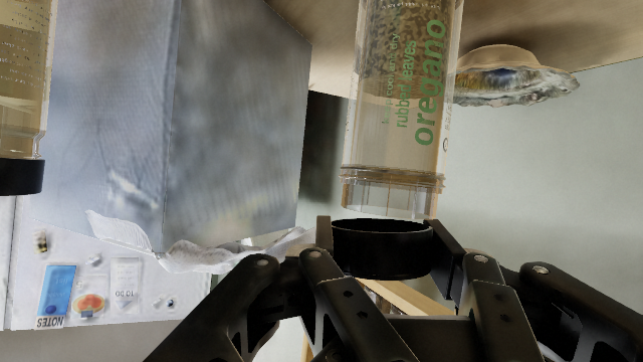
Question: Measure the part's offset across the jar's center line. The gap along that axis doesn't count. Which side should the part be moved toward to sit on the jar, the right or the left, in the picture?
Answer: right

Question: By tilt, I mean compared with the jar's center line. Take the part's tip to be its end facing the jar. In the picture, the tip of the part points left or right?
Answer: left

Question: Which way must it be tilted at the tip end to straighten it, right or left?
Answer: right
